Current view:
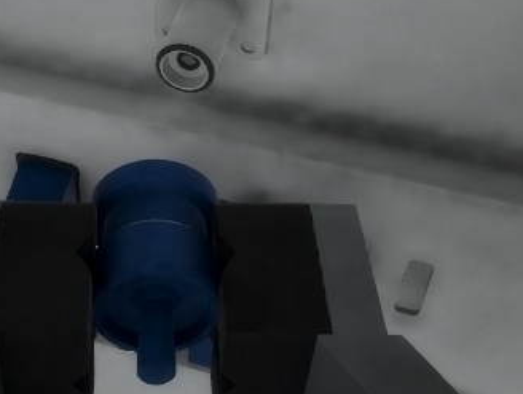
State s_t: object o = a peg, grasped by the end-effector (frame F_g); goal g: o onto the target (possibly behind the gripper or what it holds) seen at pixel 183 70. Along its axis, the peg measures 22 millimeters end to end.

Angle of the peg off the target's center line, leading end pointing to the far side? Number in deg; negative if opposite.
9
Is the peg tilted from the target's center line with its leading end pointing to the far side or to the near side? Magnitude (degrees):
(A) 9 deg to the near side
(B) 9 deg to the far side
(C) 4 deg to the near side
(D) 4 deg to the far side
B
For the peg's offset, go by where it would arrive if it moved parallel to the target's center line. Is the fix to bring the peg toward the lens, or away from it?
Away from the lens, 3.3 mm.
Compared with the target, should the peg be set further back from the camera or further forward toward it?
Further back
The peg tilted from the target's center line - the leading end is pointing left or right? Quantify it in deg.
left, 15 deg
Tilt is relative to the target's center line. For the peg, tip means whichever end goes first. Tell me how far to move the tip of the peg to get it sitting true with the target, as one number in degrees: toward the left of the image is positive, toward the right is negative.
-15°
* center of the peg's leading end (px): (154, 205)
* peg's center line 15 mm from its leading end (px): (155, 311)
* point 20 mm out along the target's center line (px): (139, 173)
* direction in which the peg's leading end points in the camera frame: [-0.02, -0.57, 0.82]
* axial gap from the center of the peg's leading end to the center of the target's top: 26.3 mm
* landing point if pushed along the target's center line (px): (211, 62)
